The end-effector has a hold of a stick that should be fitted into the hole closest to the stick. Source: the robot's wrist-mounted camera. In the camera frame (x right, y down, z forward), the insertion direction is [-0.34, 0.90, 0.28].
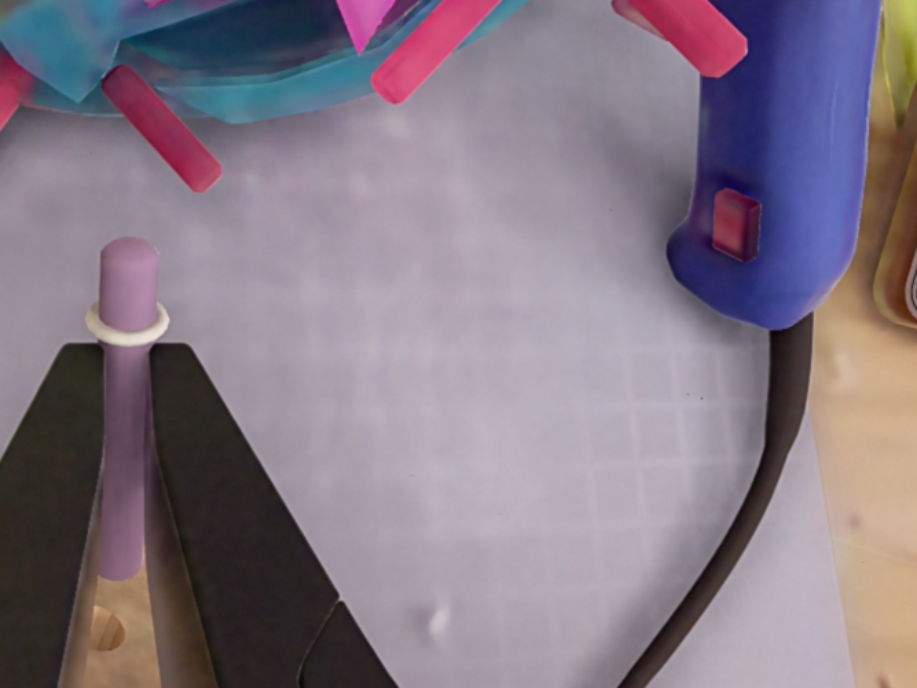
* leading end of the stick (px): (116, 567)
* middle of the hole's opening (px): (93, 627)
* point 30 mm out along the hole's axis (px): (184, 396)
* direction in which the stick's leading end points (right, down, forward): [-0.07, 0.89, 0.44]
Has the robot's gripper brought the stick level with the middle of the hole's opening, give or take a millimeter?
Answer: no
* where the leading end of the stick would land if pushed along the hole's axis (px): (92, 628)
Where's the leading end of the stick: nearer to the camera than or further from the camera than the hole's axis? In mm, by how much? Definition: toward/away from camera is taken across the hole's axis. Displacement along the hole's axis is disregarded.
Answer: 0 mm
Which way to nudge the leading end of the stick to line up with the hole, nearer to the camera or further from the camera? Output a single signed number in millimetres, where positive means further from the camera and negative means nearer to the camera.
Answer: 0
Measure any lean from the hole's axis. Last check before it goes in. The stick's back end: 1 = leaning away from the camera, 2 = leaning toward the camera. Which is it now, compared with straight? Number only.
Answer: 2
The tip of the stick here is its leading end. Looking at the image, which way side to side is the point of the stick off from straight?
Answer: Right
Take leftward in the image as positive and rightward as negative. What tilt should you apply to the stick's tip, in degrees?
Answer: 14°
